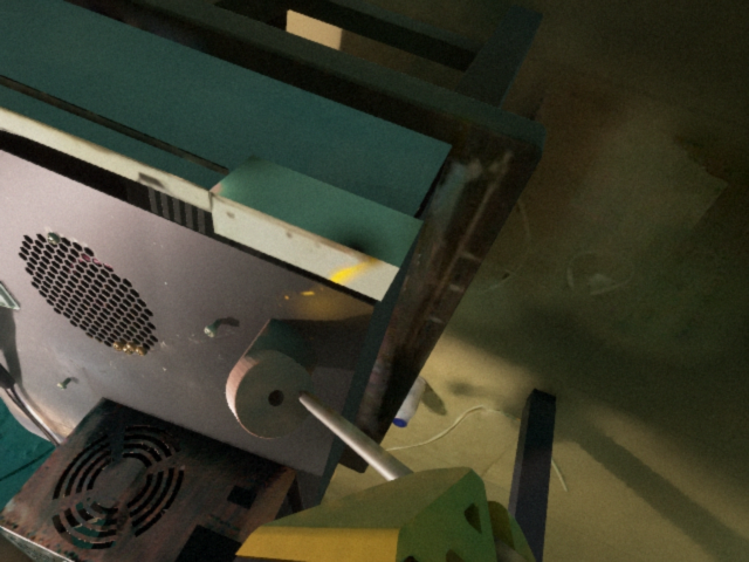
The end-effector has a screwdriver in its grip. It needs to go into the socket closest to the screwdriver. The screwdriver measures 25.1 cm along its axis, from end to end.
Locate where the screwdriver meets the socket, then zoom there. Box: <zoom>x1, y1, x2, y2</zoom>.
<zoom>250, 320, 370, 440</zoom>
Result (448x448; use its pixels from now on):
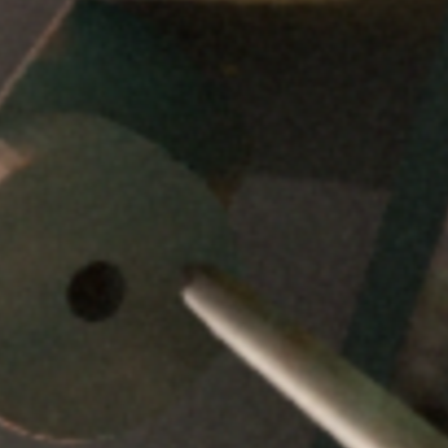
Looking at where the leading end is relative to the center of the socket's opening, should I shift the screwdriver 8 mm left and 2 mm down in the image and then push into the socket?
Yes. It's already straight, so go ahead.
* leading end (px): (185, 270)
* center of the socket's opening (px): (96, 291)
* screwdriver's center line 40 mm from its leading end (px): (340, 399)
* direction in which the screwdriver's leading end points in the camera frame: [-0.44, -0.05, 0.89]
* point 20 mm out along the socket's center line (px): (155, 347)
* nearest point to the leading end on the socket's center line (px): (101, 296)
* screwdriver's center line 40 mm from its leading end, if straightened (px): (338, 389)
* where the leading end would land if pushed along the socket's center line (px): (179, 265)
